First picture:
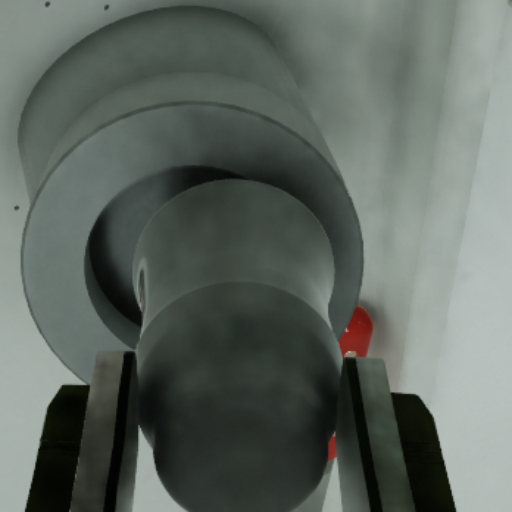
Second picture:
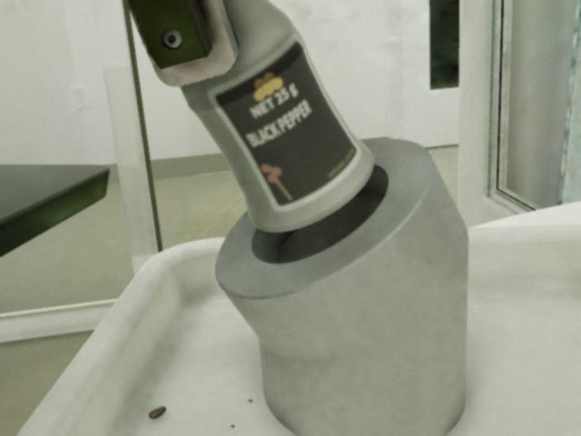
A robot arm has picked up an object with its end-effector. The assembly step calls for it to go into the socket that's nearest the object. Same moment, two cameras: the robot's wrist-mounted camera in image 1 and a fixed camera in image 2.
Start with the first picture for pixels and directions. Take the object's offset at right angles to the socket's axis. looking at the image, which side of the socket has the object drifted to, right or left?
right
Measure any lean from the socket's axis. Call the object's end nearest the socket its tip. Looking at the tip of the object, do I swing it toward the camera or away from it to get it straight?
Away
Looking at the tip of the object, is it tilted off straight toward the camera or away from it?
Toward
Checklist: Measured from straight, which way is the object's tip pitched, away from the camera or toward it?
The tip is pitched 2° toward the camera.
